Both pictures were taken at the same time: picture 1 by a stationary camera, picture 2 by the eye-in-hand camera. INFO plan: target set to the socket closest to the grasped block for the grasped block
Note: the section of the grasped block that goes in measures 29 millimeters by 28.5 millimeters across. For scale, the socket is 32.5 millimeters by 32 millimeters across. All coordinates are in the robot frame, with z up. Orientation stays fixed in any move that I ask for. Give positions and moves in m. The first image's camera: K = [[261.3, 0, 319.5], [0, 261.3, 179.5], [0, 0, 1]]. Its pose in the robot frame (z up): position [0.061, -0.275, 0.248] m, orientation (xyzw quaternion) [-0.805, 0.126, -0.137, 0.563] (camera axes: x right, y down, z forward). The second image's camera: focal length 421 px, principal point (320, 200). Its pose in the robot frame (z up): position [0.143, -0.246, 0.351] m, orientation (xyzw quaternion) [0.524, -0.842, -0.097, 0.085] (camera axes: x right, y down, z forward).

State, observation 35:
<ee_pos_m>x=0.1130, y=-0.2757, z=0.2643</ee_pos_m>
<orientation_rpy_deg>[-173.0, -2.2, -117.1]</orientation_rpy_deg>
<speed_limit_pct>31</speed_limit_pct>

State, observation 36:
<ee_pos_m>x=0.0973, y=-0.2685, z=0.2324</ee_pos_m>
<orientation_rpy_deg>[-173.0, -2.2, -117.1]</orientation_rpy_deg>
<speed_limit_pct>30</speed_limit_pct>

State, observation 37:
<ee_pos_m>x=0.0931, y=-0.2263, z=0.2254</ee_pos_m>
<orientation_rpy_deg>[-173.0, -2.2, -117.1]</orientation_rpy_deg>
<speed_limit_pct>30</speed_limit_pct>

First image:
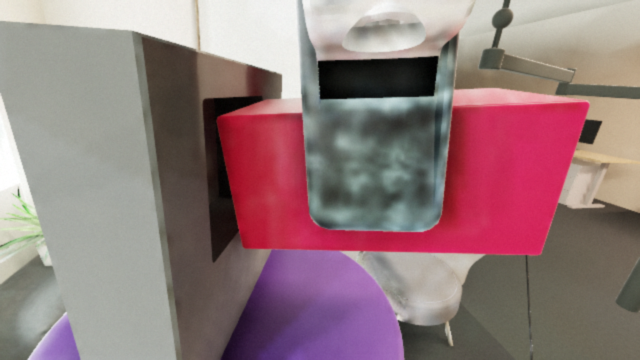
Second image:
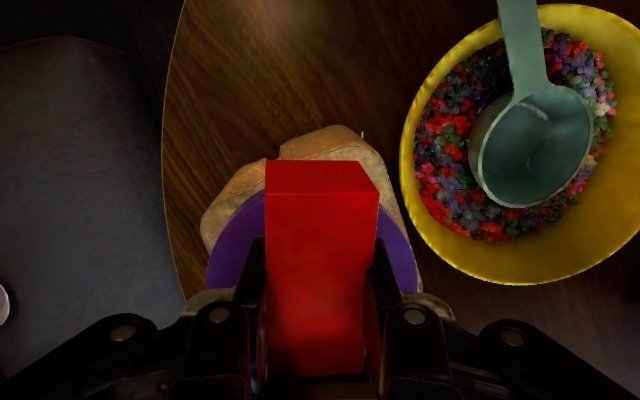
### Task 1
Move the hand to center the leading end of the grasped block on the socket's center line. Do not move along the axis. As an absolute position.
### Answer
x=0.0922, y=-0.2281, z=0.2255
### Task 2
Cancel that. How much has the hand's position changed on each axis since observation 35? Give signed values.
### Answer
x=-0.0199, y=0.0494, z=-0.0389
